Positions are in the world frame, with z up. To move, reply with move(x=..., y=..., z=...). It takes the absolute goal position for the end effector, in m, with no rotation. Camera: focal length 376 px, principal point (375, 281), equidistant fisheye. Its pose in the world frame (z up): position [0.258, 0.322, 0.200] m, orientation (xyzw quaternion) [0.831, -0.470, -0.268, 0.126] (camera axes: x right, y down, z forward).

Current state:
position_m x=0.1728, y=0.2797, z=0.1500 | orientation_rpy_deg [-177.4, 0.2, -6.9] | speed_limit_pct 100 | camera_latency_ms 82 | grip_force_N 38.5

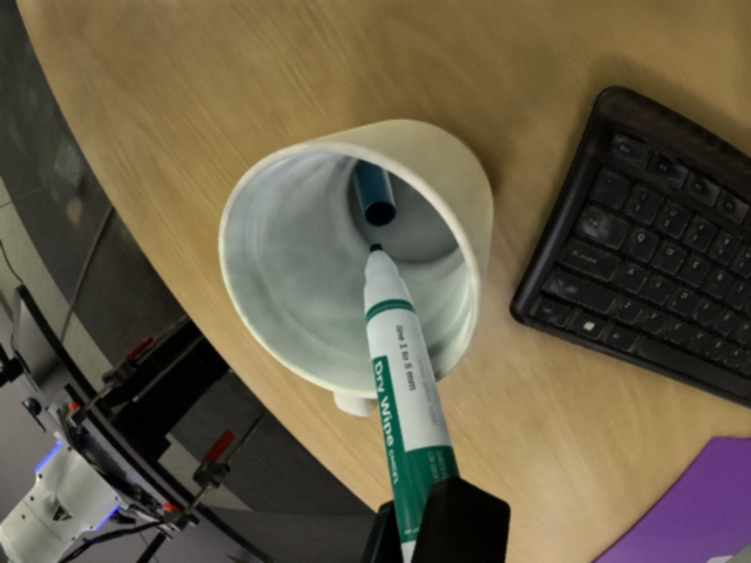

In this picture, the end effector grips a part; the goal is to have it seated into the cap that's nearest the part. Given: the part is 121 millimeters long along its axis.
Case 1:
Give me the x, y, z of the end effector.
x=0.1728, y=0.2797, z=0.1500
